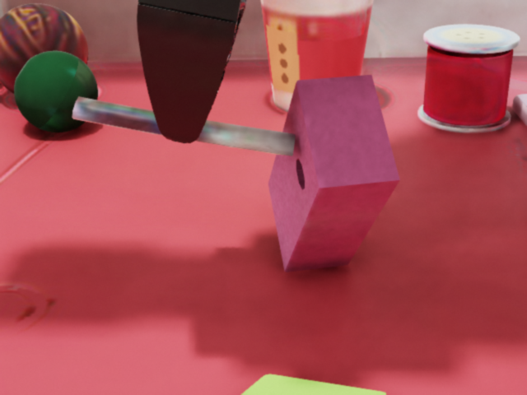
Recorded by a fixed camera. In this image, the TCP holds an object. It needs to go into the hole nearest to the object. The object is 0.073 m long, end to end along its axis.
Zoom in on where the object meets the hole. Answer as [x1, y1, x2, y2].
[190, 60, 340, 210]
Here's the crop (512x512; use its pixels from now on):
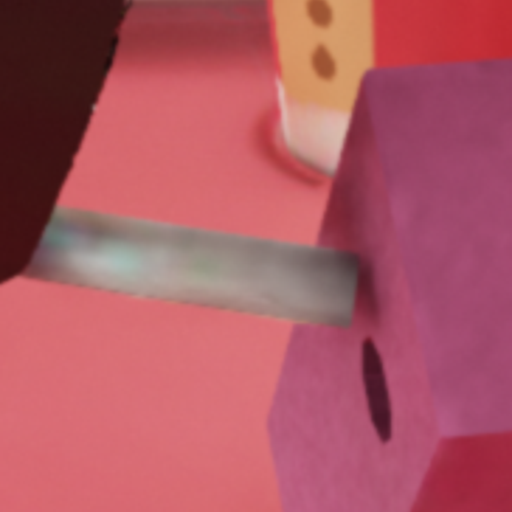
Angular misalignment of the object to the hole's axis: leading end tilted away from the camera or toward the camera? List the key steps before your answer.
If it were straight, the object would be seen about 77° from end-on
It's seen about 87° from end-on
Its rear end leans 87 - 77 = 10° away from the camera, so its leading end points toward the camera
Answer: toward
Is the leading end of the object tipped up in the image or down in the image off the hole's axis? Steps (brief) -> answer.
Leading end at (354, 291)
30 mm back along its center line: (47, 238)
If it were straight, that would be at (46, 319)
The difference has a component of 82.4 px up in the image
At about 10.51 px/mm, that's 82.4 / 10.51 = 7.8 mm
Its rear end leans asin(7.8 / 30) = 15° that way, so its leading end points down in the image
Answer: down
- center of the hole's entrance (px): (376, 390)
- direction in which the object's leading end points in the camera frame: [0.99, 0.17, 0.02]
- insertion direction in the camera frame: [0.98, -0.10, 0.18]
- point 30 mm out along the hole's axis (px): (70, 419)
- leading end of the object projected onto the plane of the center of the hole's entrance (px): (370, 290)
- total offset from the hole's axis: 9.8 mm
